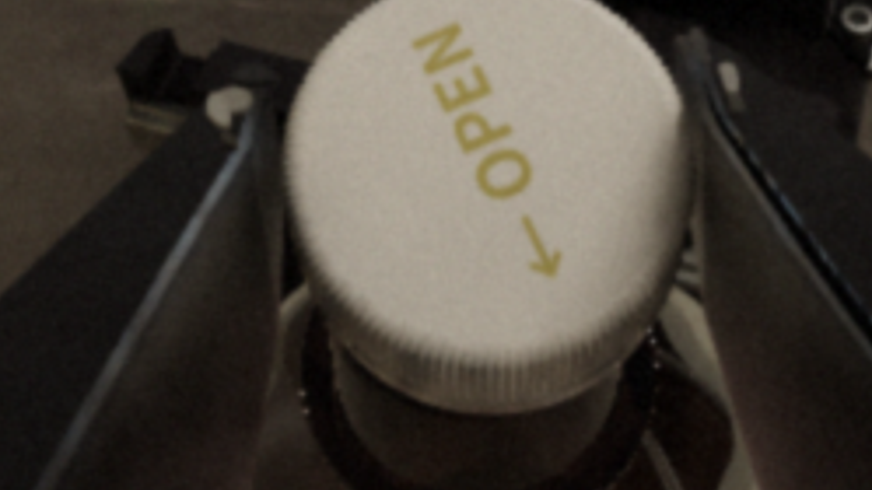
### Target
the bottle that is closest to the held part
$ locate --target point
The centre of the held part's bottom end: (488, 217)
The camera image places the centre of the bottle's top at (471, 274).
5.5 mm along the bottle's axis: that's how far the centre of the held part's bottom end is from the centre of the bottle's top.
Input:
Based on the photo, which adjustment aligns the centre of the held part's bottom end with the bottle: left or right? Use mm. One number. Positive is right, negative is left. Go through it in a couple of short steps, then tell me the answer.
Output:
Lower end at (488, 217), bottle at (471, 274)
Gap along the axis ≈ 5.5 mm
Pushed straight on, it lands at (490, 254)
Its miss has a component of 20.0 px right
Scale that way ≈ 12.26 px/mm
Offset = 20.0 / 12.26 = 1.6 mm
Answer: -1.6

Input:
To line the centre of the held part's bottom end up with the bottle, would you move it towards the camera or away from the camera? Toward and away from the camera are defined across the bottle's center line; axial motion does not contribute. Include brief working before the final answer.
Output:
Lower end at (488, 217), bottle at (471, 274)
Gap along the axis ≈ 5.5 mm
Pushed straight on, it lands at (490, 254)
Its miss has a component of 19.7 px away from the camera
Scale that way ≈ 11.01 px/mm
Offset = 19.7 / 11.01 = 1.8 mm
Answer: Towards

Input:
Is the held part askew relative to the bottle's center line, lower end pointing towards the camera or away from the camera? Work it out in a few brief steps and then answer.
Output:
If it were straight, the held part would be seen about 32° from end-on
It's seen about 18° from end-on
Its upper end leans 32 - 18 = 14° towards the camera, so its lower end points away from the camera
Answer: Away
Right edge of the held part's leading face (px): (677, 209)
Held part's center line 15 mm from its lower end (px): (486, 151)
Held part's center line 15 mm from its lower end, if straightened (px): (483, 104)
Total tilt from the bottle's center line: 14 deg
